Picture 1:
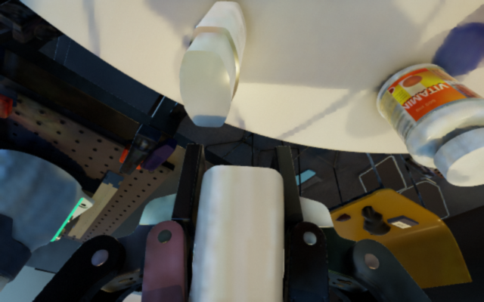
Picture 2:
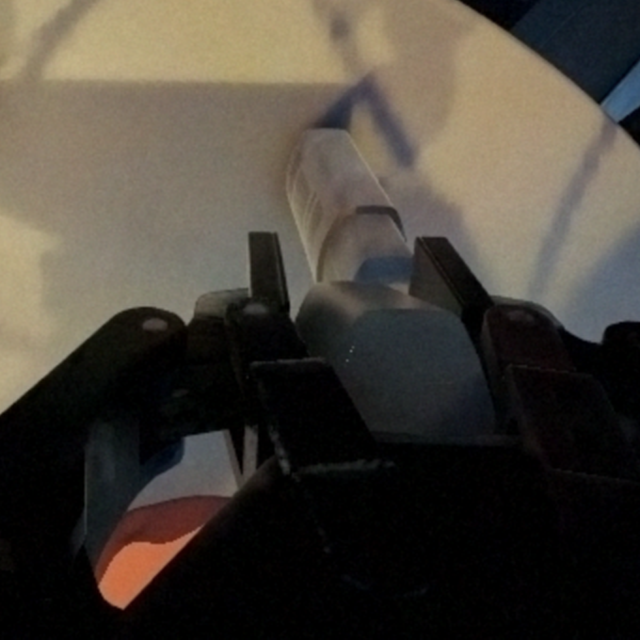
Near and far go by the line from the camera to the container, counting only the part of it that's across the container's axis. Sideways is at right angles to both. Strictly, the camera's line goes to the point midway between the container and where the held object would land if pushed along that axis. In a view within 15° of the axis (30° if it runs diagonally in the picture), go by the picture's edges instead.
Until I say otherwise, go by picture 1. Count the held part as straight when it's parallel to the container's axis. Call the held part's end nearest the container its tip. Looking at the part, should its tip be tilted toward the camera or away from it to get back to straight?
away
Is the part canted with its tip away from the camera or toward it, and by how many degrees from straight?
Tip toward the camera, 26.8°
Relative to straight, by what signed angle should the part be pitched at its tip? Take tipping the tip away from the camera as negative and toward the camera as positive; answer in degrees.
-26.8°
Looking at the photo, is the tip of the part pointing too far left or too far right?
It's pointing too far left.
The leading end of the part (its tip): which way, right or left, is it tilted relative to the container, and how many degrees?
Left, 4.9°
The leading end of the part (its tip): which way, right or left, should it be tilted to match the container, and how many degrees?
Right, 4.9°
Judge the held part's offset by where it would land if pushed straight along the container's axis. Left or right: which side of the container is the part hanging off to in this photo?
right
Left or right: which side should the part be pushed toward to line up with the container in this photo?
left
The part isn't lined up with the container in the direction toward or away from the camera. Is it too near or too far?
Too far
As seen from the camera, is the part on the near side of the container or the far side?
far
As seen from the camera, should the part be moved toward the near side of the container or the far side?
near
